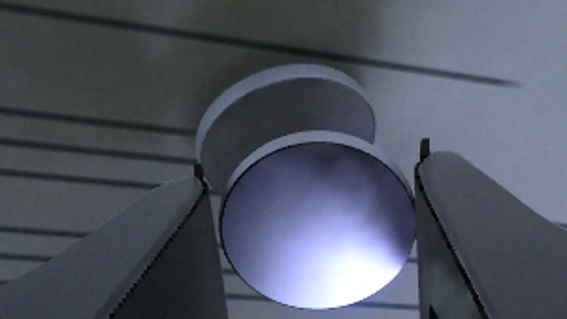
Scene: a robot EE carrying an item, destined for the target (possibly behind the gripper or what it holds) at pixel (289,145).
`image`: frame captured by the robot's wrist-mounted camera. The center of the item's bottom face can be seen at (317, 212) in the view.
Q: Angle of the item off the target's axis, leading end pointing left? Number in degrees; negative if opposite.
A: -9
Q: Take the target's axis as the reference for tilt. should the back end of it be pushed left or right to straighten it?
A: right
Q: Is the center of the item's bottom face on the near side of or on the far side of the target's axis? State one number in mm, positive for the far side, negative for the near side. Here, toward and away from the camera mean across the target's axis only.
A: -2
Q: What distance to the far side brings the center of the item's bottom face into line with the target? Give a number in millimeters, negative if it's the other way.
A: 2
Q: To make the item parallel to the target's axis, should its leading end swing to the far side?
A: No
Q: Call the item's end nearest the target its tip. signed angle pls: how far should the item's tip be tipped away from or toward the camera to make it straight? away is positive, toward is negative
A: -20°
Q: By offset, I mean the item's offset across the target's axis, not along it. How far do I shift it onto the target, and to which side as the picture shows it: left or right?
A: 1 mm to the left
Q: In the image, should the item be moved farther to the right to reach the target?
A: No
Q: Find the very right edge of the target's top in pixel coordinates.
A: (376, 116)
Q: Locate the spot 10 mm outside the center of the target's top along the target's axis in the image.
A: (311, 212)
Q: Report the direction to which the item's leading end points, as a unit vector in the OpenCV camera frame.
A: [-0.06, -0.47, 0.88]
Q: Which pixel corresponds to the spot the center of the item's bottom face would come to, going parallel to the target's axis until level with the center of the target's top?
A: (290, 130)
